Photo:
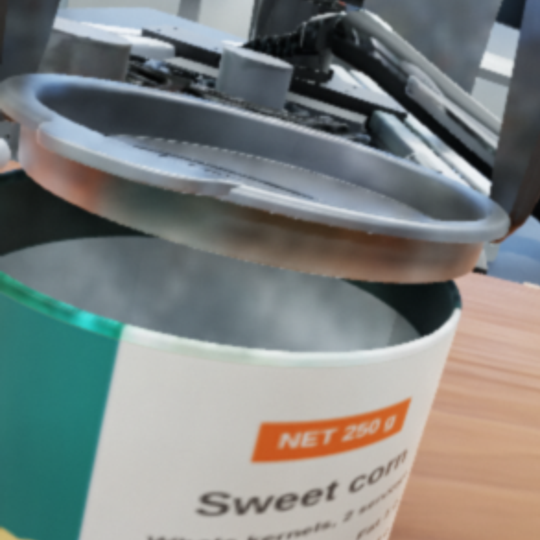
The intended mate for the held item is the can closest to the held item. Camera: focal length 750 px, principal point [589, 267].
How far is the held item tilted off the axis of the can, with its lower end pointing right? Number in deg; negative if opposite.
0
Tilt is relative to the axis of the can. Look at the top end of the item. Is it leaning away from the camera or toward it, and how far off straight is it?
Away from the camera, 4 degrees
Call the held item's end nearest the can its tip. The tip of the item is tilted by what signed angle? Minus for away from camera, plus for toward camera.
+4°
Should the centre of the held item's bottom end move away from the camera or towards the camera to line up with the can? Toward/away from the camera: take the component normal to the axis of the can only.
Towards
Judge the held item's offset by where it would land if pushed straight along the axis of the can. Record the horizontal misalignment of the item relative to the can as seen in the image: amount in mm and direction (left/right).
3 mm right
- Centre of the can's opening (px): [243, 244]
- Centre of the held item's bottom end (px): [274, 206]
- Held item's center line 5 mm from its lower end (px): [282, 173]
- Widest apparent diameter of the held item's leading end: 472 px
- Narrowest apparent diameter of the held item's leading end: 97 px
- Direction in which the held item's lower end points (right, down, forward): [-0.32, 0.93, 0.18]
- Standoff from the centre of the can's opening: 5 mm
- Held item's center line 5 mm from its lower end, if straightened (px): [282, 173]
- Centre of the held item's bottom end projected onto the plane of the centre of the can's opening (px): [265, 241]
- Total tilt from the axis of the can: 4 deg
